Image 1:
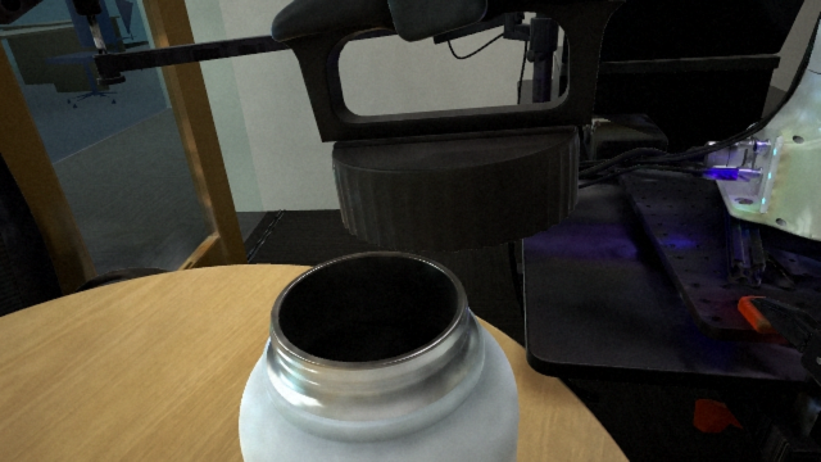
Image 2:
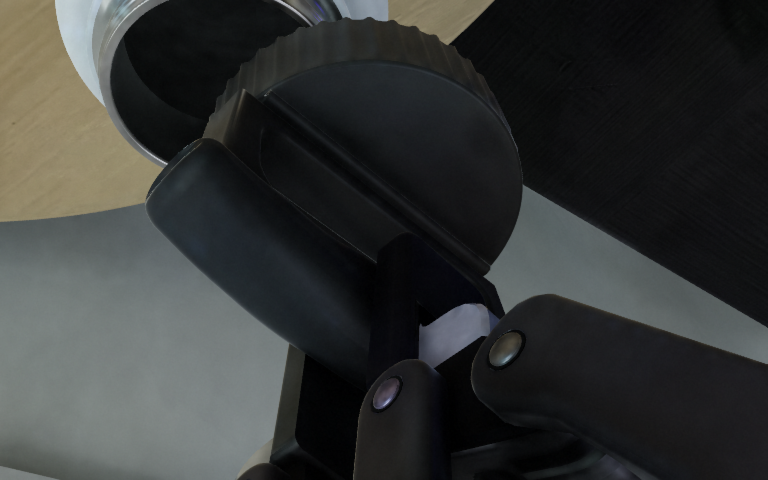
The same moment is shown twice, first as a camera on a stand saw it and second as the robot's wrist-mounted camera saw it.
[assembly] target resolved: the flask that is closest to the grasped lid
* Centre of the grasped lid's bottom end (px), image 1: x=456, y=202
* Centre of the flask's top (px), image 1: x=369, y=298
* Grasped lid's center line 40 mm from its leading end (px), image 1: x=443, y=61
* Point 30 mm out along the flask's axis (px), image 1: x=358, y=207
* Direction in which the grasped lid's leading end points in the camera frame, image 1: [0.12, 0.91, 0.39]
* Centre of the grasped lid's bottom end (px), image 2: x=356, y=158
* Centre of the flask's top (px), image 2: x=224, y=94
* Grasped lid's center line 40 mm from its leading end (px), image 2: x=372, y=270
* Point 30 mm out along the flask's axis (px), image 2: x=220, y=170
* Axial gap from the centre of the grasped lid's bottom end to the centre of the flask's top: 23.8 mm
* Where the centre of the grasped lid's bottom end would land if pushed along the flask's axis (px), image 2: x=347, y=100
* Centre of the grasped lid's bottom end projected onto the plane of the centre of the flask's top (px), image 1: x=457, y=269
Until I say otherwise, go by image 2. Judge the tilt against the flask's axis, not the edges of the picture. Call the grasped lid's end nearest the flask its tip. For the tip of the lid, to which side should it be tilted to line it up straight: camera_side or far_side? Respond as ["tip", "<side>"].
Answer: ["tip", "camera_side"]
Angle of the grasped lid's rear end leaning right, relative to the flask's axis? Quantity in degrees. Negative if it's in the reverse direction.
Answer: -1.0
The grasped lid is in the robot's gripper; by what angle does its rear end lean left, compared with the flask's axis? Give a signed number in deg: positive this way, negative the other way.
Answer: 1.0
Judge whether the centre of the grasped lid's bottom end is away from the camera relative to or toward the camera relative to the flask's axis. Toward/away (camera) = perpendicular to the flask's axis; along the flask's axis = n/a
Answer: Away
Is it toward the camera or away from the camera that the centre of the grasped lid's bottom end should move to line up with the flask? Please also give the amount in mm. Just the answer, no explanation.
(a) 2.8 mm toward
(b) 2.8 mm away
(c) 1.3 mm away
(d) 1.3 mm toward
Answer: a
